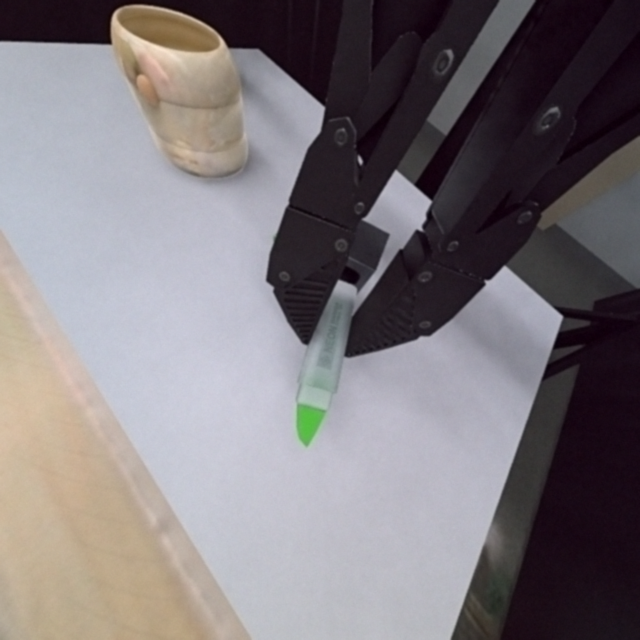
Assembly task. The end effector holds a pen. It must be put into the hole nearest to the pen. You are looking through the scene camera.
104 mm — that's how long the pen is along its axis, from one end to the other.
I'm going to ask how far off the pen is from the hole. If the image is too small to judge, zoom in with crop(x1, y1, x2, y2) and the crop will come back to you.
crop(200, 190, 390, 380)
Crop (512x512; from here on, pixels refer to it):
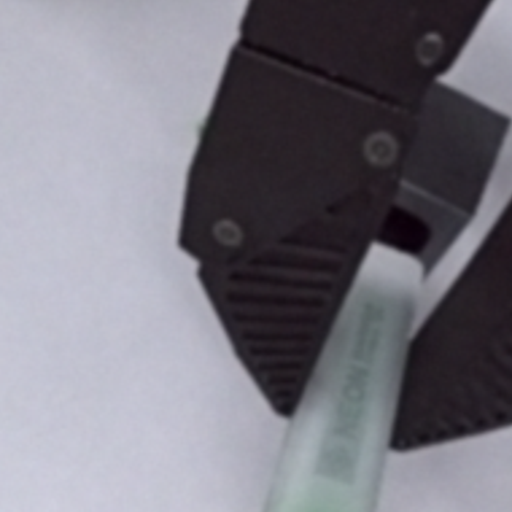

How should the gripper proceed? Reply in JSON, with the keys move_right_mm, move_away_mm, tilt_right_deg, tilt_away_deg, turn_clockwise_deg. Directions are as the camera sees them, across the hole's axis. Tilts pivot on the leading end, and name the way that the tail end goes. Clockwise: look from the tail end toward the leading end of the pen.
{"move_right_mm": -3.1, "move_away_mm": -5.9, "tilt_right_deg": -9, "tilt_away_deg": -1, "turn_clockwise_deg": 0}

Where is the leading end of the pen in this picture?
(381, 258)

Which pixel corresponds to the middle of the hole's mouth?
(385, 223)

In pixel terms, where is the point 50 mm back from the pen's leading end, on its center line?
(339, 427)

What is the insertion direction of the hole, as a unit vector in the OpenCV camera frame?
[0.40, -0.81, 0.43]

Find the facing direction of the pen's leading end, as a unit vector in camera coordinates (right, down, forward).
[0.25, -0.88, 0.41]

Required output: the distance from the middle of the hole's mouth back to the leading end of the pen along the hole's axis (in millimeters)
6.8 mm

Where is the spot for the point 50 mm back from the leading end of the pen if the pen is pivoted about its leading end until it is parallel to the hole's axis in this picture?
(307, 414)

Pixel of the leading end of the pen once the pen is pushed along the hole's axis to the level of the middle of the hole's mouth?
(389, 240)
